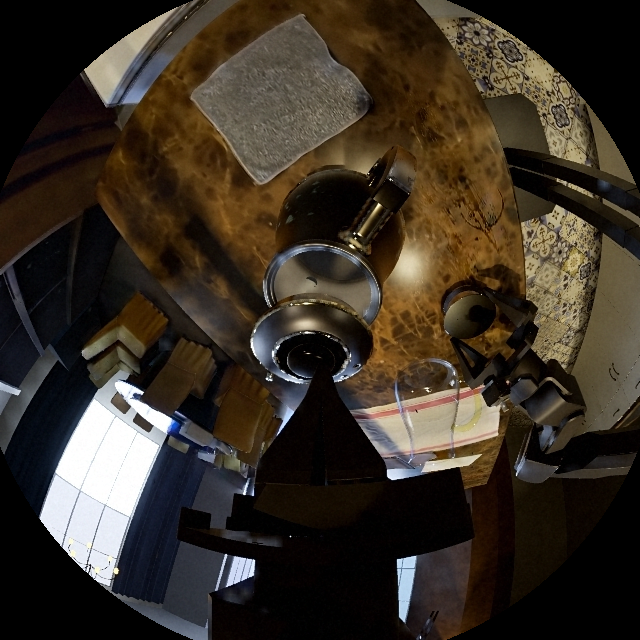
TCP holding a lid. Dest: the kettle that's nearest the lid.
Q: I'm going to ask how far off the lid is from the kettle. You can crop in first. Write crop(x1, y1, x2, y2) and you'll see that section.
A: crop(250, 210, 450, 410)
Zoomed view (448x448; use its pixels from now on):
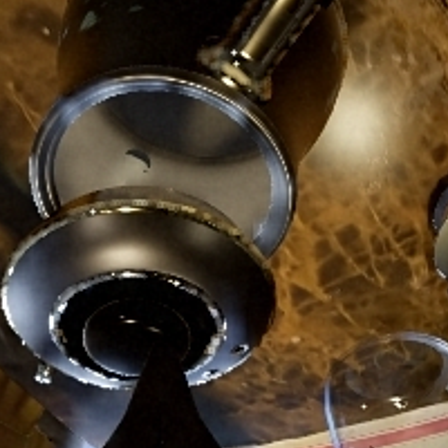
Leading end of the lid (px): (140, 278)
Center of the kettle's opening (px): (157, 199)
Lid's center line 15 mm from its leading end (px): (138, 315)
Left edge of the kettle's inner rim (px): (37, 165)
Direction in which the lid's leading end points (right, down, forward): [0.02, -0.66, 0.75]
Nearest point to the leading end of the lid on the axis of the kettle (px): (141, 255)
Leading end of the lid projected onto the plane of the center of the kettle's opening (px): (156, 221)
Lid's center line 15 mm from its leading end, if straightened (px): (130, 314)
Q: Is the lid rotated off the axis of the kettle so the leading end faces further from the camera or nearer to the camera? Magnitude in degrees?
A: 2° further
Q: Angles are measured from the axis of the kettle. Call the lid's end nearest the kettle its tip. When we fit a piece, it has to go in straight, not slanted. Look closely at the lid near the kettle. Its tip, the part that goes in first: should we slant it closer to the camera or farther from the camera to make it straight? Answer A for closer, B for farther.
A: A
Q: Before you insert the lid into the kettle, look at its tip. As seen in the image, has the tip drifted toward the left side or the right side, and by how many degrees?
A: The left side, 9 degrees
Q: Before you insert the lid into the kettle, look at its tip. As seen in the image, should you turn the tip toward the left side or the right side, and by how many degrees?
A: The right side, 9 degrees
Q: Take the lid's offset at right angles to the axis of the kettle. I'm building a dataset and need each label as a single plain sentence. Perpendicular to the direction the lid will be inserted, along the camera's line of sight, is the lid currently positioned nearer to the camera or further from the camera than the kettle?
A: It is positioned further from the camera.
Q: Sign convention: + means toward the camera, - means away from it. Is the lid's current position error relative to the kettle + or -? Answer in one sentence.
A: The error is -.
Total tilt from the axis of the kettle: 9°
